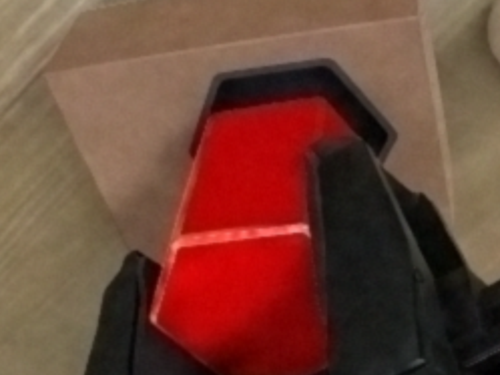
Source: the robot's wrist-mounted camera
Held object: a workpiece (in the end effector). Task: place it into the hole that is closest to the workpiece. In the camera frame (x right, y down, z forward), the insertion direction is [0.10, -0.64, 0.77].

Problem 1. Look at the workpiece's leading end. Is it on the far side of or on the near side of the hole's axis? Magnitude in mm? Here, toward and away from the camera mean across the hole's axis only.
2 mm to the near side

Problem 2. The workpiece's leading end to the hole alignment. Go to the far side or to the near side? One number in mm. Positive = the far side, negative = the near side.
+2

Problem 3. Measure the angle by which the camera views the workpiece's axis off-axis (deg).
37

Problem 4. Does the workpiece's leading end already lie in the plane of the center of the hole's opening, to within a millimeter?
No

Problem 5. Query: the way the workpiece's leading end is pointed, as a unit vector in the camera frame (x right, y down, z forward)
[0.07, -0.57, 0.82]

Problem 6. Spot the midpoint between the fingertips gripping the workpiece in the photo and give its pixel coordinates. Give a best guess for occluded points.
(262, 225)

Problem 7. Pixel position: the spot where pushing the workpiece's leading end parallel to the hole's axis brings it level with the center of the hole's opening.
(292, 136)

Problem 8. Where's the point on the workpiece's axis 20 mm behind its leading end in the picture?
(274, 240)

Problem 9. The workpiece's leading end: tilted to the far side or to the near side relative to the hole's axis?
Far side

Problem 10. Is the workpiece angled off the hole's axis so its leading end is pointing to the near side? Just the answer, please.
No

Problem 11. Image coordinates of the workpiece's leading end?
(284, 178)

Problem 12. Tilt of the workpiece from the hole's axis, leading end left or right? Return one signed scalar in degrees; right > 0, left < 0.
-1
